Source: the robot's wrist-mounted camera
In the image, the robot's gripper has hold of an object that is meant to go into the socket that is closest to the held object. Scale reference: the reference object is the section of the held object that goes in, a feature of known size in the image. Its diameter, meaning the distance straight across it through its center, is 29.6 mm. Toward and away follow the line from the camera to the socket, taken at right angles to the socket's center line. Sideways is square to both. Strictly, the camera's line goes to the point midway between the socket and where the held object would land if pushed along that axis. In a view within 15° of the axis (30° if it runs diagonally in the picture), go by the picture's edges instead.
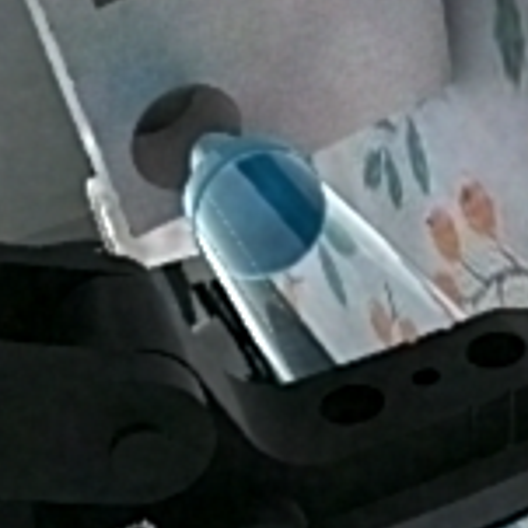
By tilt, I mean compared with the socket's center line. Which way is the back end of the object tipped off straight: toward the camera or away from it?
The back end is tipped toward the camera.
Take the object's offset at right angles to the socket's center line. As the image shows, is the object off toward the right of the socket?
Yes
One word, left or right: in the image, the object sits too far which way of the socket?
right
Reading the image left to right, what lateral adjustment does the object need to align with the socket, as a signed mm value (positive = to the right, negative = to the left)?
-3 mm
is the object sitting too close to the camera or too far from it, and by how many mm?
too far from the camera, 8 mm
